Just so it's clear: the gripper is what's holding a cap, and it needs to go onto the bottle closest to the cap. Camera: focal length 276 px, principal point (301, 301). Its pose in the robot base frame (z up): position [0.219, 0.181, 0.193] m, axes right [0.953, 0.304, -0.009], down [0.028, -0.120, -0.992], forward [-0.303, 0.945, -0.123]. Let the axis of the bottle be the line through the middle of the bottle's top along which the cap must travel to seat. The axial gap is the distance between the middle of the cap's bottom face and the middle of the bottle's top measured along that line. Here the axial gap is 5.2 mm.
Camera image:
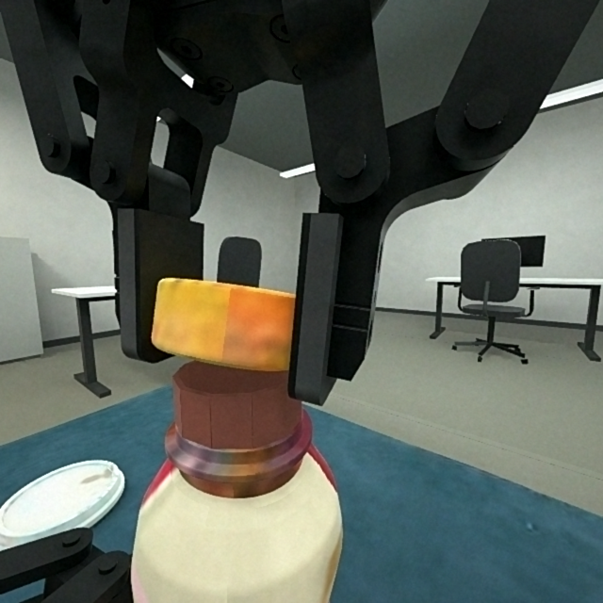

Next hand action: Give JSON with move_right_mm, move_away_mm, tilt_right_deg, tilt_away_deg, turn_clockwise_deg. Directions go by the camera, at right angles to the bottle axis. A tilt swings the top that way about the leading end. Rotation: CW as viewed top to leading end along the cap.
{"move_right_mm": 0.7, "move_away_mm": 2.9, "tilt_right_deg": -9, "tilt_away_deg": -5, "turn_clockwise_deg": 0}
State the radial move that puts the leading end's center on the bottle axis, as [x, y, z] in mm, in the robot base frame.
[-0.9, 2.9, 0.0]
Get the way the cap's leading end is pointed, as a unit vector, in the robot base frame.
[-0.09, -0.16, -0.98]
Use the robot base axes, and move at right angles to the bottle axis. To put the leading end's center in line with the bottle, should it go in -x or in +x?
-x
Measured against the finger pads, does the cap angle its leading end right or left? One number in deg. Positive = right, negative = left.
0.3
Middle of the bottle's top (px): (240, 367)
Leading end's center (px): (236, 352)
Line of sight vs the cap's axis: 78.4 deg
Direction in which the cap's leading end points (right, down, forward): [-0.13, 0.99, 0.00]
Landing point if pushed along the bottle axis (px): (237, 372)
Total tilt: 10.5 deg
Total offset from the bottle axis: 3 mm
